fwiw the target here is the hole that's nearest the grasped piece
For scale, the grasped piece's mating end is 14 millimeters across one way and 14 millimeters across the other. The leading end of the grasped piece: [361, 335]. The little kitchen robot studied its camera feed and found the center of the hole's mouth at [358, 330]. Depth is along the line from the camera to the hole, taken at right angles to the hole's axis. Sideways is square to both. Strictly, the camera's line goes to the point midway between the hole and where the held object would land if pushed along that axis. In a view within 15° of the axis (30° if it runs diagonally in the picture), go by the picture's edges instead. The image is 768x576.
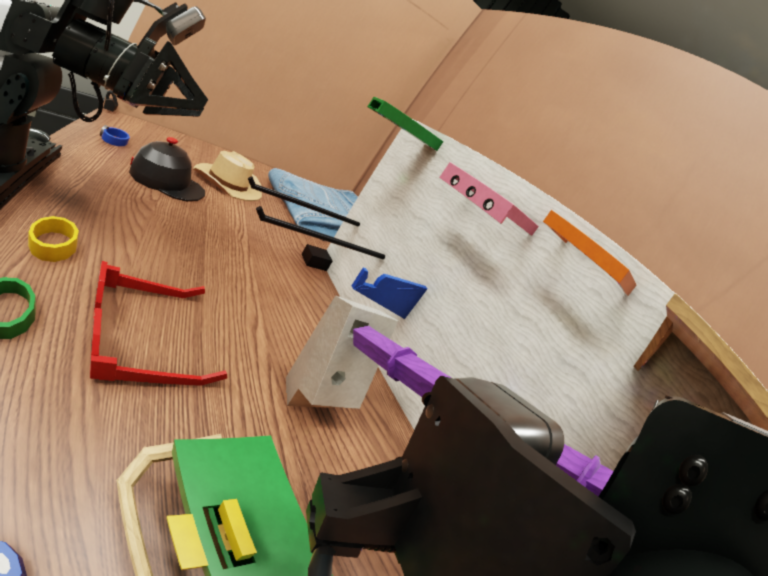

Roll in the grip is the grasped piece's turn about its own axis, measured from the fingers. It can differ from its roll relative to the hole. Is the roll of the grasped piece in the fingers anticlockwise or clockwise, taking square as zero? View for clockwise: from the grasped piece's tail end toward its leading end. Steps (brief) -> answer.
Across its leading end, its midline runs from [361, 327] to [361, 343]
Square in the fingers, that would run from [363, 327] to [358, 343]
So it's rolled about 22° anticlockwise
So: Anticlockwise
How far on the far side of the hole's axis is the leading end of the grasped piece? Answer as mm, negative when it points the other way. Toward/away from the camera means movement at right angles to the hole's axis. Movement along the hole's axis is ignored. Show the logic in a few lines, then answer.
Leading end at [361, 335], hole at [358, 330]
Gap along the axis ≈ 8.9 mm
Pushed straight in, it lands at [355, 331]
Its miss has a component of 2.3 px nearer to the camera
Scale that way ≈ 0.95 px/mm
Offset = 2.3 / 0.95 = 2.4 mm
So: -2.4
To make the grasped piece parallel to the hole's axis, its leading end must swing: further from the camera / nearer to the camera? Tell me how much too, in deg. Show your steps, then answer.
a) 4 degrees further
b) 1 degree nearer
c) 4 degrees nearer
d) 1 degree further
If it were straight, the grasped piece would be seen about 41° from end-on
It's seen about 37° from end-on
Its tail end leans 41 - 37 = 4° nearer to the camera, so its leading end points further from the camera
So: c
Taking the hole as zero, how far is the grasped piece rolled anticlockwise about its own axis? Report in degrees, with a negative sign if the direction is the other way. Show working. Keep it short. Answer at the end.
Across its leading end, its midline runs from [361, 327] to [361, 343]
Matched to the hole, that would run from [364, 327] to [357, 343]
So it's rolled about 26° anticlockwise
So: 26
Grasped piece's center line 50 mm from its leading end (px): [397, 361]
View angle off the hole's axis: 40 degrees
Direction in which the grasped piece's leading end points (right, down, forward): [-0.55, -0.24, 0.80]
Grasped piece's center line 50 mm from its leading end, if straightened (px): [401, 362]
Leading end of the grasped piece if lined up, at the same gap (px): [364, 334]
